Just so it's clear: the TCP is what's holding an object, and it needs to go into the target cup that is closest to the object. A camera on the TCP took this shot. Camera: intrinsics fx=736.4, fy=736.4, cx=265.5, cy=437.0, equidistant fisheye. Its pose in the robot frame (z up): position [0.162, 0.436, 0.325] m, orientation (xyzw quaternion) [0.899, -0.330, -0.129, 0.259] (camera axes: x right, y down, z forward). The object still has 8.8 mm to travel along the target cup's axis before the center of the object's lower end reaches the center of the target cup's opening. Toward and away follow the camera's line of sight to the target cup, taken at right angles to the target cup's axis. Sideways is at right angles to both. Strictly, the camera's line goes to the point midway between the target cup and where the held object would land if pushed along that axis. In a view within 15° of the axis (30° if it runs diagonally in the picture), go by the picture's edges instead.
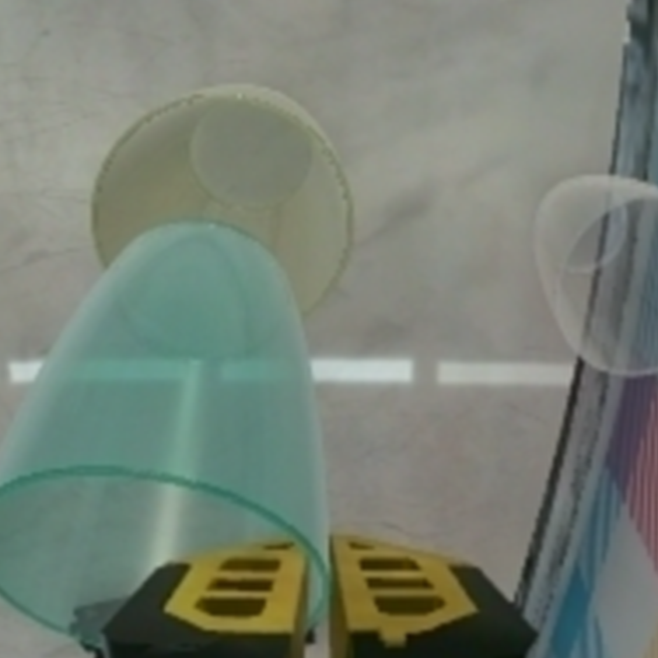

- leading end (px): (201, 290)
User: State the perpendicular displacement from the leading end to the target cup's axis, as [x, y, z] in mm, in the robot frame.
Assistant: [15.1, 9.9, 0.0]
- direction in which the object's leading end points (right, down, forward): [0.06, -0.76, 0.65]
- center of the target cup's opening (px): (219, 226)
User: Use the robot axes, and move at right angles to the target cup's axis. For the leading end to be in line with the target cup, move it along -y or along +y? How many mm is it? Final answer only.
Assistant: 9.9 mm +y
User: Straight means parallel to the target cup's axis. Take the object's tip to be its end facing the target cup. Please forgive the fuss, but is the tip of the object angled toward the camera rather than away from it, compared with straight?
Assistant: Yes
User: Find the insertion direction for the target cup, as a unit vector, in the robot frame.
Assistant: [0.00, 0.00, -1.00]
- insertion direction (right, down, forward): [0.06, -0.55, 0.83]
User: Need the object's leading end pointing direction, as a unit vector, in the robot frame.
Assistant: [0.18, 0.20, -0.96]
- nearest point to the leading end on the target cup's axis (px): (215, 235)
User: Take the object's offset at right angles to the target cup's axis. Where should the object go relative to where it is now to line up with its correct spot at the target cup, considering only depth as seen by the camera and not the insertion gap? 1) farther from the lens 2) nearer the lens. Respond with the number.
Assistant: 2
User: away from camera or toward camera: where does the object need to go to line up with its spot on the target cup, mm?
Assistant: toward camera, 17.9 mm
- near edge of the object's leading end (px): (231, 222)
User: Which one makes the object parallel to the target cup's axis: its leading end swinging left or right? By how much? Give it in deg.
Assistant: 5° right
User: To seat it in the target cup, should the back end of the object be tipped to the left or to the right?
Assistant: left
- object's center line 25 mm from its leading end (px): (190, 347)
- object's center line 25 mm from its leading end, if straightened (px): (188, 325)
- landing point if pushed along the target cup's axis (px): (205, 280)
